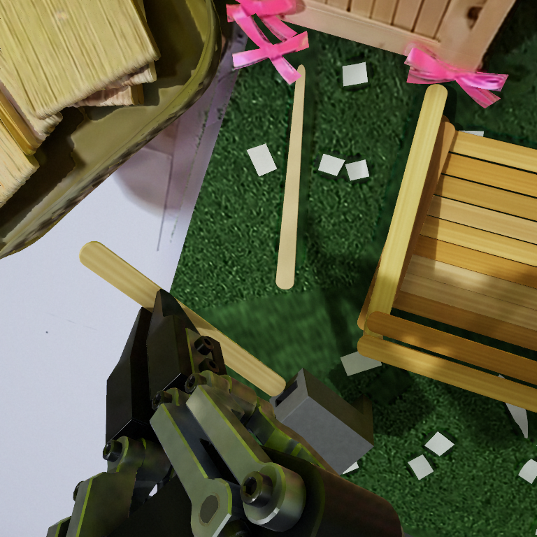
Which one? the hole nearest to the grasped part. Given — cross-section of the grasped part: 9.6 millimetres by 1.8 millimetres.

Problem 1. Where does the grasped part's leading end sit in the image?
(281, 390)
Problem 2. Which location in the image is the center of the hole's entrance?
(286, 393)
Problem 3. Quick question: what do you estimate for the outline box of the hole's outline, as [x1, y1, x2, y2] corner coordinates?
[276, 381, 296, 406]
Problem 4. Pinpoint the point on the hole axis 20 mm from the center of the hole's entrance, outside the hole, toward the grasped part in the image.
(253, 368)
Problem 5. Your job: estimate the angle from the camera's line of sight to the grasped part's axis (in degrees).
49
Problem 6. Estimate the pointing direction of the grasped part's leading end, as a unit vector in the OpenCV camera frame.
[0.63, 0.57, 0.53]
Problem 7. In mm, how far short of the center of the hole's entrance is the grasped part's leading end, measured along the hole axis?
2.5 mm
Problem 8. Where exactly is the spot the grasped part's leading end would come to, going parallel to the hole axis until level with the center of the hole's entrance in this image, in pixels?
(285, 393)
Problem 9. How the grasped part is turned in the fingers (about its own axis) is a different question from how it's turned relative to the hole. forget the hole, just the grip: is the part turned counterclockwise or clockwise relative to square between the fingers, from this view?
counterclockwise
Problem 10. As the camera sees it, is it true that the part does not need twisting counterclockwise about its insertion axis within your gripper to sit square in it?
Yes
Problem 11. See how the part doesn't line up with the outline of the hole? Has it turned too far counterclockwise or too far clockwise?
counterclockwise
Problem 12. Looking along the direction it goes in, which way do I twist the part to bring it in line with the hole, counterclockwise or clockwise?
Twist it 13° clockwise.
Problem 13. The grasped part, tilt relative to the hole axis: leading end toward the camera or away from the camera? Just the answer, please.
away
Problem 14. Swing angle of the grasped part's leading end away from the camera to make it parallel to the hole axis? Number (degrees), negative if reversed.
-16
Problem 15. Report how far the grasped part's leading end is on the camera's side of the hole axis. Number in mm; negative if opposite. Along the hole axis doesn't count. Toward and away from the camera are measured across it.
-0.3
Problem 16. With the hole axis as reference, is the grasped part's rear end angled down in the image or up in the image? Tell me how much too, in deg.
1° down
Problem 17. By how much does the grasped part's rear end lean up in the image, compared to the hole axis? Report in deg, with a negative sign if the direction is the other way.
-1
